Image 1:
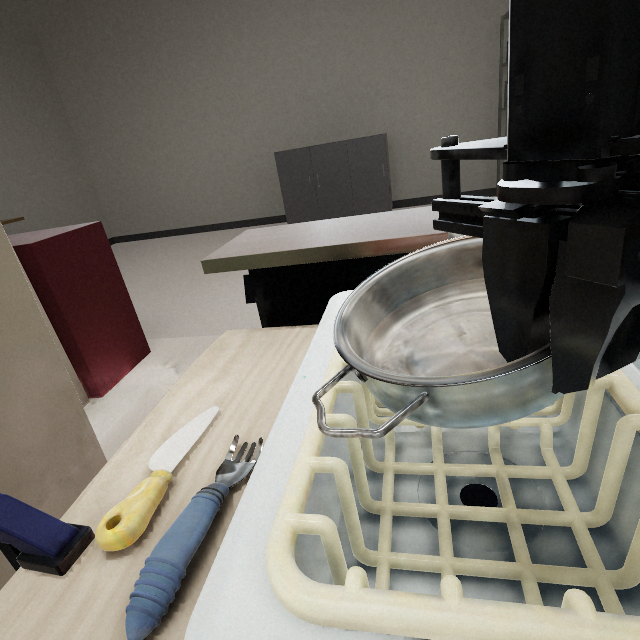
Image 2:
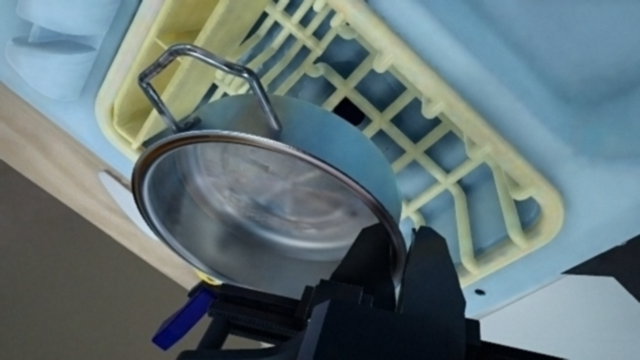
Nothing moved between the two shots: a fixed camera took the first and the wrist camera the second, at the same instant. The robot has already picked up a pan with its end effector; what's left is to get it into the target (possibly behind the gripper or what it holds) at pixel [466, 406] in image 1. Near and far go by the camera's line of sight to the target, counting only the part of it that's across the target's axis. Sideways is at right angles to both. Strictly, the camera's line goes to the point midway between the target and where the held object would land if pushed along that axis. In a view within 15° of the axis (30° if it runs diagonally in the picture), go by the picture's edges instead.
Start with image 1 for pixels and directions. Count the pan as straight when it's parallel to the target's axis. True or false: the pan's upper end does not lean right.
true
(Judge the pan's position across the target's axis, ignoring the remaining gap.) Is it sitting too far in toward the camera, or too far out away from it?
Too far out away from it
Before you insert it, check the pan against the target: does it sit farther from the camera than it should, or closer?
Farther
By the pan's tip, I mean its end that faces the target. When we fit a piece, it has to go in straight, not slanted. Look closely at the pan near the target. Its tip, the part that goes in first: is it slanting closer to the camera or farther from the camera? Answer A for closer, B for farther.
B
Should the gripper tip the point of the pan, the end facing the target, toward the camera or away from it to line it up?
Toward the camera
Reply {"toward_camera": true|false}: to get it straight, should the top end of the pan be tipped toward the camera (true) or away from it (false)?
{"toward_camera": false}
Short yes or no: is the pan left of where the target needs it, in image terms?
No
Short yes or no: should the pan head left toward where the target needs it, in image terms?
Yes
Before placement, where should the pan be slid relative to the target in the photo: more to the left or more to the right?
It should be slid more to the left.
